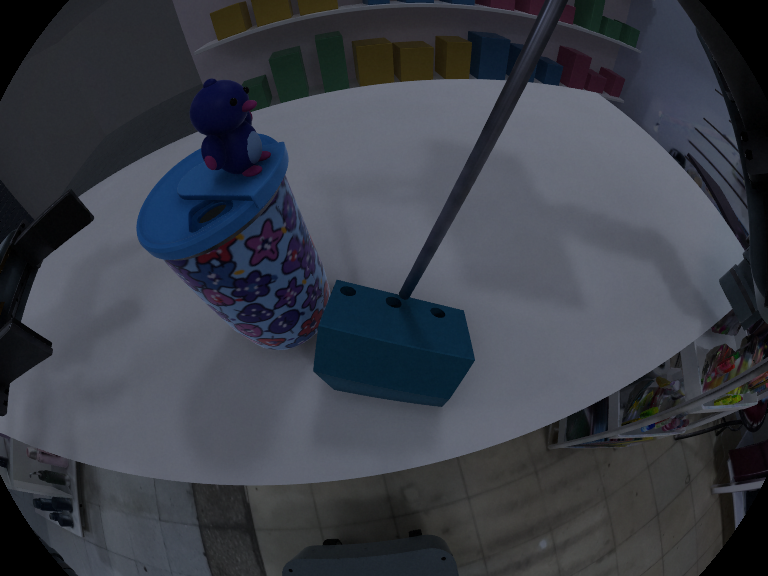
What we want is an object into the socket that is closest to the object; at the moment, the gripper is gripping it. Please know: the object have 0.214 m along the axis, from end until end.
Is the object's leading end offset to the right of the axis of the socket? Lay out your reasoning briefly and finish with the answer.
Leading end at [404, 295], socket at [393, 302]
Gap along the axis ≈ 5.1 mm
Pushed straight in, it lands at [401, 302]
Its miss has a component of 7.7 px to the right
Scale that way ≈ 1.9 px/mm
Offset = 7.7 / 1.9 = 4.1 mm
So: Yes

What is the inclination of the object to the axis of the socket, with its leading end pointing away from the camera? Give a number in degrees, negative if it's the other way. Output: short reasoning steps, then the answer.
If it were straight, the object would be seen about 57° from end-on
It's seen about 39° from end-on
Its tail end leans 57 - 39 = 18° nearer to the camera, so its leading end points further from the camera
So: 18

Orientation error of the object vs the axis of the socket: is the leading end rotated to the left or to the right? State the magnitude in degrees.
Left, 7 deg

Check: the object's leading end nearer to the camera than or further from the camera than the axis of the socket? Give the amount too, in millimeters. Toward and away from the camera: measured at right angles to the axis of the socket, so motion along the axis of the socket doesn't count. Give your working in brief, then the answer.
Leading end at [404, 295], socket at [393, 302]
Gap along the axis ≈ 5.1 mm
Pushed straight in, it lands at [401, 302]
Its miss has a component of 1.8 px further from the camera
Scale that way ≈ 1.08 px/mm
Offset = 1.8 / 1.08 = 1.7 mm
So: Further, 1.7 mm
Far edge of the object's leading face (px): [405, 290]
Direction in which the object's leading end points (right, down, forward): [-0.27, 0.56, 0.78]
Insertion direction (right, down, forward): [-0.23, 0.81, 0.54]
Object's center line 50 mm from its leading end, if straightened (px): [434, 204]
